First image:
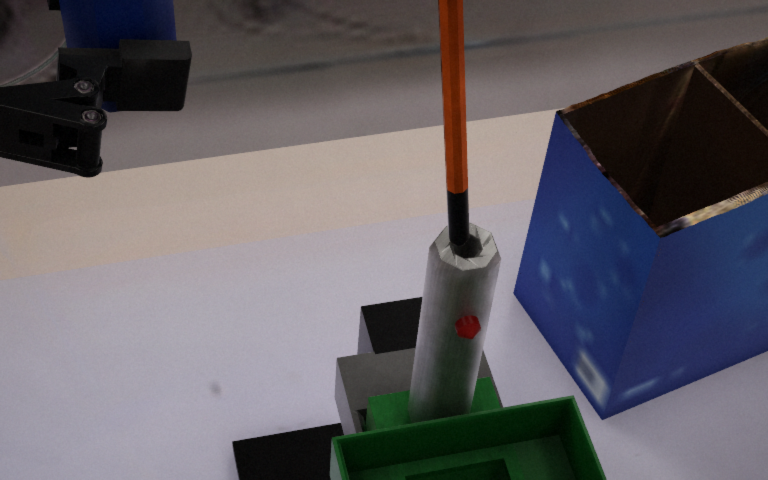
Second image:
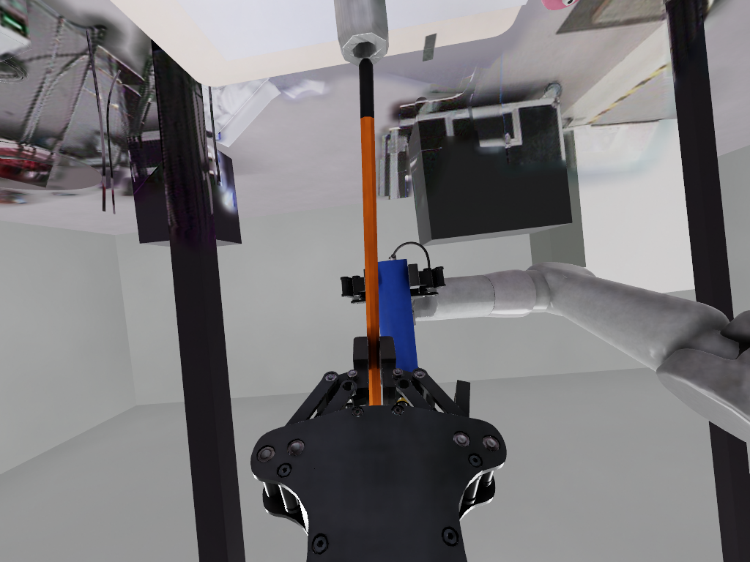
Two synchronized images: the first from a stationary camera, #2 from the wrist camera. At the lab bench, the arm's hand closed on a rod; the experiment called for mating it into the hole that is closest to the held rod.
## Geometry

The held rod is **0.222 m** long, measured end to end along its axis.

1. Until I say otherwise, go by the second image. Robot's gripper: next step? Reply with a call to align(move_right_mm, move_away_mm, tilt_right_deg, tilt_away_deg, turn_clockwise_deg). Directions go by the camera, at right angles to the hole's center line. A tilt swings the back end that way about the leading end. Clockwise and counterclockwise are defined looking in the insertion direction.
align(0.1, -2.9, 5, -6, 0)
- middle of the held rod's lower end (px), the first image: [459, 242]
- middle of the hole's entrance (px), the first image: [466, 245]
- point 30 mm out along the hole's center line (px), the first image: [476, 188]
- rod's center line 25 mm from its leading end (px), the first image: [457, 191]
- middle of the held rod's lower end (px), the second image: [365, 60]
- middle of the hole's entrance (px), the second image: [364, 51]
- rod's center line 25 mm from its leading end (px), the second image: [367, 113]
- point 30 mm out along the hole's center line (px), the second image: [371, 113]
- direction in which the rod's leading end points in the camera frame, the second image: [-0.02, -0.99, -0.14]
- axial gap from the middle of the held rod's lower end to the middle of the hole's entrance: 0.23 cm
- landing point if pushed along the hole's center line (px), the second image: [365, 55]
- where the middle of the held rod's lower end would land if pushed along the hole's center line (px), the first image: [458, 246]
